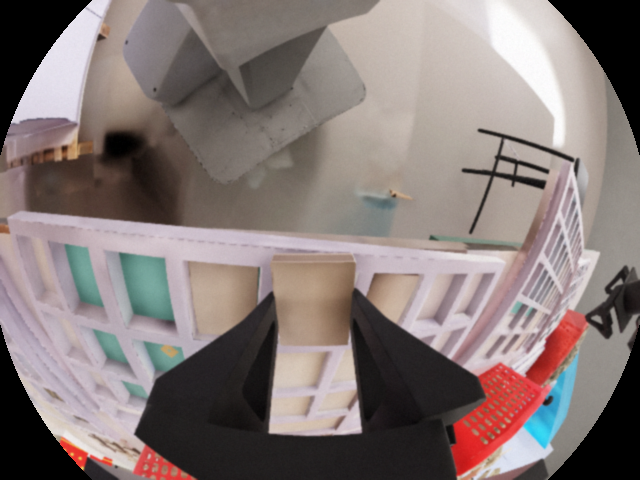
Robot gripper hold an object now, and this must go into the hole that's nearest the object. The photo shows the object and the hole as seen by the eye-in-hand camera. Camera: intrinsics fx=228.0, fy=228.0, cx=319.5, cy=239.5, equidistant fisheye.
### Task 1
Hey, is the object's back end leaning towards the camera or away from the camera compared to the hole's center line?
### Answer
Towards
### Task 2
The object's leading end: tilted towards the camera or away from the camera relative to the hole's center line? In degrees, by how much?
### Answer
Away, 6 degrees
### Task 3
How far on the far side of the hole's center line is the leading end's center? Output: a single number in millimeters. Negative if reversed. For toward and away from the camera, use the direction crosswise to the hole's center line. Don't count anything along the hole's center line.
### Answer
-16.0
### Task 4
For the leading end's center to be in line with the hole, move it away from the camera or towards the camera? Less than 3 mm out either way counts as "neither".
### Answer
Away
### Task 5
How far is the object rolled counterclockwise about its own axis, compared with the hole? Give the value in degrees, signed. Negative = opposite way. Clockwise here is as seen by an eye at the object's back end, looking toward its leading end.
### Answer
11
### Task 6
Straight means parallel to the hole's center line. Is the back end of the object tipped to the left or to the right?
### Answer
left
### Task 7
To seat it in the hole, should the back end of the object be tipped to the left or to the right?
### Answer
right
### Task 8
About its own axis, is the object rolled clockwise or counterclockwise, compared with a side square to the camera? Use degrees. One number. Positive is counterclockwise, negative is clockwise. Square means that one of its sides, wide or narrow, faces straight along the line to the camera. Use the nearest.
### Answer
1
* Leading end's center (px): (313, 298)
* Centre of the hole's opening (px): (316, 312)
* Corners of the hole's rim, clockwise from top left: (288, 268), (360, 272), (336, 342), (277, 344)
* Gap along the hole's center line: 6.9 mm
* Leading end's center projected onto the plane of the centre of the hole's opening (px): (310, 291)
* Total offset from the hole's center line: 16.1 mm
